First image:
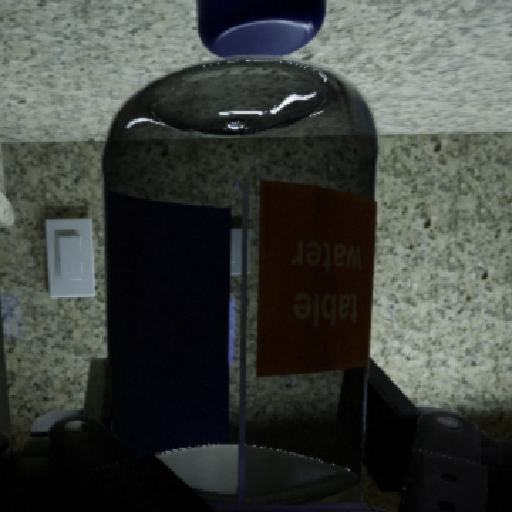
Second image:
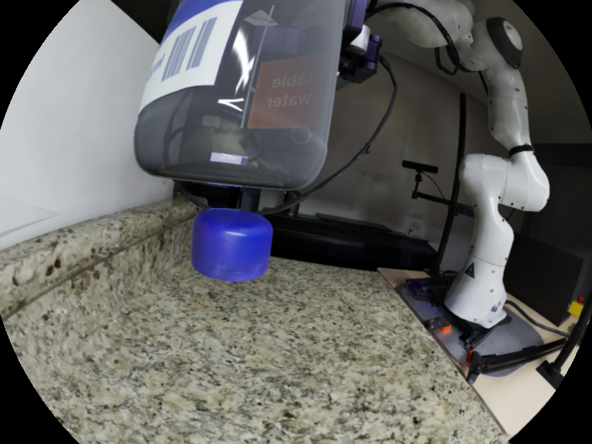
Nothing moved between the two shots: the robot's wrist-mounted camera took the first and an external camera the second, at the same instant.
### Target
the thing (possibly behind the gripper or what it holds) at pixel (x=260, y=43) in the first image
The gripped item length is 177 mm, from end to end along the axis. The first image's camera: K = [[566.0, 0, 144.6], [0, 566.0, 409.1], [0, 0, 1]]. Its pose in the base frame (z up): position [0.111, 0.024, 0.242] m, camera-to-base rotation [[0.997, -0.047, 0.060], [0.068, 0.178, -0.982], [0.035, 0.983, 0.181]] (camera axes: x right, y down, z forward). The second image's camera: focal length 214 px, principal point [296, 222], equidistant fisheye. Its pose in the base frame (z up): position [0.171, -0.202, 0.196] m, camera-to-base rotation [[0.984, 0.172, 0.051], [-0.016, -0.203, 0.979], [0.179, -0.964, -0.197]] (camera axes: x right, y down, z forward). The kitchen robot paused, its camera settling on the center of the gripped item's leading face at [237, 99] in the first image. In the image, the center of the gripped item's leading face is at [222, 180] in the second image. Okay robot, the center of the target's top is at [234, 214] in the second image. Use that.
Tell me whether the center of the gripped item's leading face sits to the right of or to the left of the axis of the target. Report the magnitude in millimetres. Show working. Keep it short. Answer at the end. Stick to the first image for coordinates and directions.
Leading end at [237, 99], target at [260, 43]
Gap along the axis ≈ 11.7 mm
Pushed straight on, it lands at [236, 49]
Its miss has a component of 23.7 px left
Scale that way ≈ 4.13 px/mm
Offset = 23.7 / 4.13 = 5.7 mm
So: Left, 5.7 mm
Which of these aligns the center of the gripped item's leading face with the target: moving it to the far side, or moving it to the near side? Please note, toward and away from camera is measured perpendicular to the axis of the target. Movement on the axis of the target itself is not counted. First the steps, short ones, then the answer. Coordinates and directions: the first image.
The first image: leading end at [237, 99], target at [260, 43]
The second image: leading end at [222, 180], target at [234, 214]
Let g be the gap along the axis, d the offset away from the first image's camera, and s the offset to the right in the first image
s ≈ -5.7 mm
In the first image it looks 11.5 mm out along the axis: 0.93 g + 0.37 d + 0.01 s = 11.5
In the second image it looks 11.1 mm out along the axis: 0.98 g - 0.21 d = 11.1
Solving: g = 11.7 mm, d = 1.8 mm
So: Near side
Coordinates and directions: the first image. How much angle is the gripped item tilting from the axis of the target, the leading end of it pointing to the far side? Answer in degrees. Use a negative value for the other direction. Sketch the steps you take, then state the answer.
If it were straight, the gripped item would be seen about 72° from end-on
It's seen about 71° from end-on
Its back end leans 72 - 71 = 1° to the near side, so its leading end points to the far side
So: 1
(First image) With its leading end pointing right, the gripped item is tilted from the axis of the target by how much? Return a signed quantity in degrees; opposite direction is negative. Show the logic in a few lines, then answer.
Leading end at [237, 99]
50 mm back along its center line: [233, 299]
If it were straight, that would be at [238, 299]
The difference has a component of 4.2 px left
At about 3.76 px/mm, that's 4.2 / 3.76 = 1.1 mm
Its back end leans asin(1.1 / 50) = 1° that way, so its leading end points right
So: 1
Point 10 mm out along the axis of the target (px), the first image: [260, 87]
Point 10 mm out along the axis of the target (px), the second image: [237, 187]
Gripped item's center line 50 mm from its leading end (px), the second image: [247, 54]
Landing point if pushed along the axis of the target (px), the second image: [218, 213]
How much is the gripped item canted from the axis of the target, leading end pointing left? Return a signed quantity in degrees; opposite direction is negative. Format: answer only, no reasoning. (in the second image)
-1
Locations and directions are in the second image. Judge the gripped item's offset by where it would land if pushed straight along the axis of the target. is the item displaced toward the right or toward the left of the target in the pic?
toward the left
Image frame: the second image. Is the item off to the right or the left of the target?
It's off to the left.
